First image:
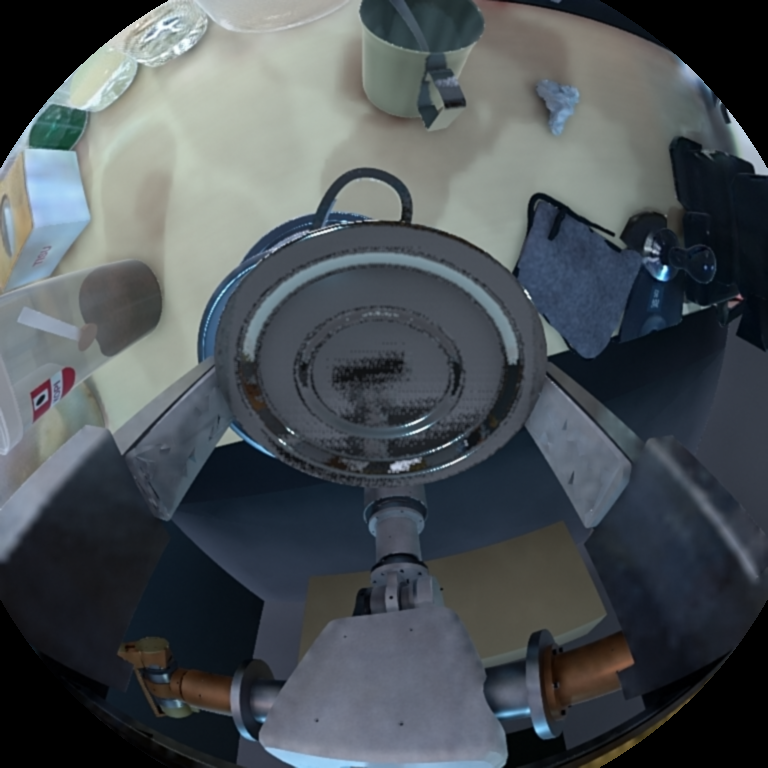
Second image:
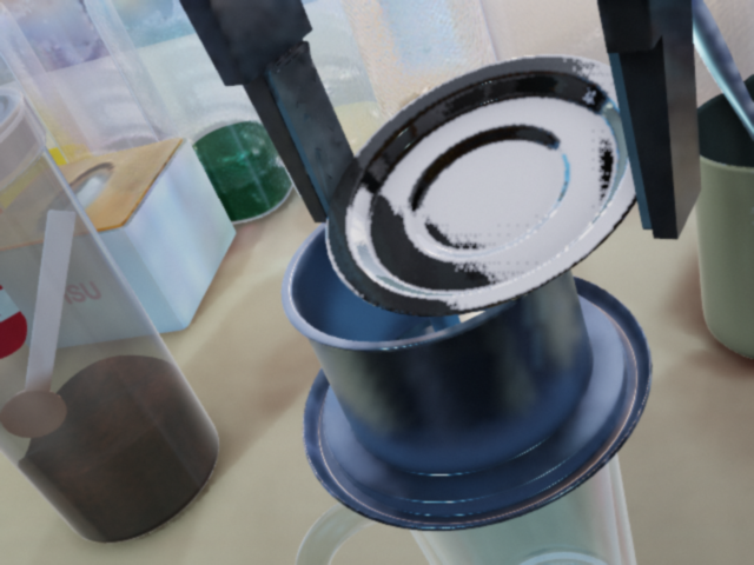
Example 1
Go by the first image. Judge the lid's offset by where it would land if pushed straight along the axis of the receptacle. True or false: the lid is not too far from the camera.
True
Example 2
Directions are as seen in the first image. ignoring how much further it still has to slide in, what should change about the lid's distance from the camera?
make it farther
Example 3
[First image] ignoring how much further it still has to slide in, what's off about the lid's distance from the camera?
it's too close
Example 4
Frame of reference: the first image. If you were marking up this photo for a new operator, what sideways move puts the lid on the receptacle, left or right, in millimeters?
Left, 18.5 mm
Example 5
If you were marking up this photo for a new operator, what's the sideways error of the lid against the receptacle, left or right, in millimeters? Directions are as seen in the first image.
Right, 18.5 mm
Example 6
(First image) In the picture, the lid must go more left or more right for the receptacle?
More left
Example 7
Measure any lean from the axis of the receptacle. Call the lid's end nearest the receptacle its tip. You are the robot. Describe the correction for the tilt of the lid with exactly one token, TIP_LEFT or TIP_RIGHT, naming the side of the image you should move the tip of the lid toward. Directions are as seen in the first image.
TIP_RIGHT
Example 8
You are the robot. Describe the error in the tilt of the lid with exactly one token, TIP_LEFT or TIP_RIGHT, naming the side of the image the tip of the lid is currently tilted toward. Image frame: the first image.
TIP_LEFT
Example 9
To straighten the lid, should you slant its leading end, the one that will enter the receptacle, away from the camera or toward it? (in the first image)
away
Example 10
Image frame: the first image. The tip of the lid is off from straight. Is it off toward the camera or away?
toward
